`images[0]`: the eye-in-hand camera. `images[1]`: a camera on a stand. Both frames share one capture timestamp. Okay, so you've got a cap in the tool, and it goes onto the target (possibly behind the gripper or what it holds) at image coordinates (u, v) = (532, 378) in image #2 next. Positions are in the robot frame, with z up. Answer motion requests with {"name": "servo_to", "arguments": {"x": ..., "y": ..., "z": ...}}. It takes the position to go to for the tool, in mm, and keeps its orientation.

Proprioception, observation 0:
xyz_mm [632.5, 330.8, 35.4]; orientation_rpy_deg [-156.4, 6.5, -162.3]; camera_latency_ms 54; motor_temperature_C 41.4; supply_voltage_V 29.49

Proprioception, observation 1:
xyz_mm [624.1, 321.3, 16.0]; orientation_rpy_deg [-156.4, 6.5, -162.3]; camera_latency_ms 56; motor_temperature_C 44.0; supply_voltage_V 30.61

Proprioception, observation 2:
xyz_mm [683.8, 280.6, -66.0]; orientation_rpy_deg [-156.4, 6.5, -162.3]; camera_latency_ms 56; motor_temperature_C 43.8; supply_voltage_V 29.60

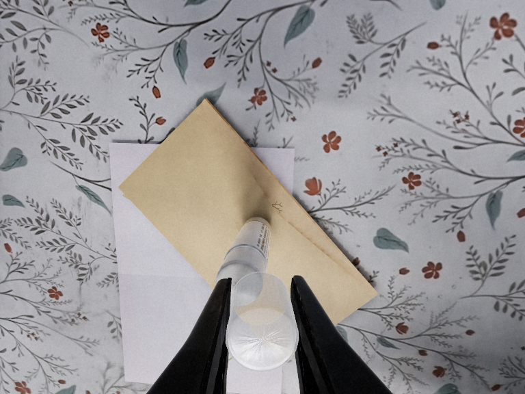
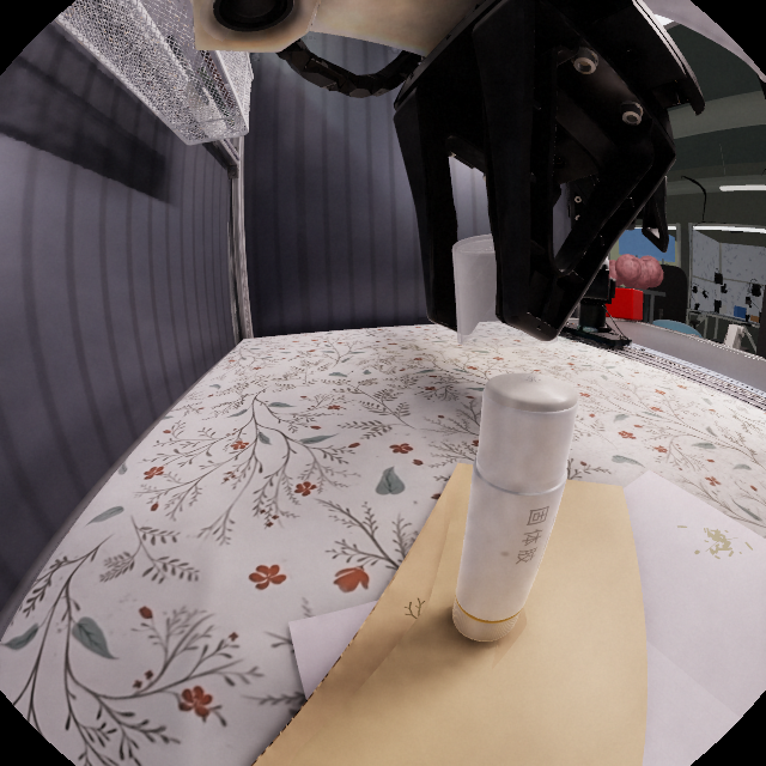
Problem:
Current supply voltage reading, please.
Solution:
29.60 V
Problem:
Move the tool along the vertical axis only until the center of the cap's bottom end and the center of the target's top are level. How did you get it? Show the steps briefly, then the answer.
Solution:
Now at [683.8, 280.6, -66.0]
Move by [0.0, 0.0, -6.8]
x: 683.8 + 0.0 = 683.8
y: 280.6 + 0.0 = 280.6
z: -66.0 - 6.8 = -72.8
Final answer: {"name": "servo_to", "arguments": {"x": 683.8, "y": 280.6, "z": -72.8}}
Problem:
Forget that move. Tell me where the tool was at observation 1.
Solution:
[624.1, 321.3, 16.0]
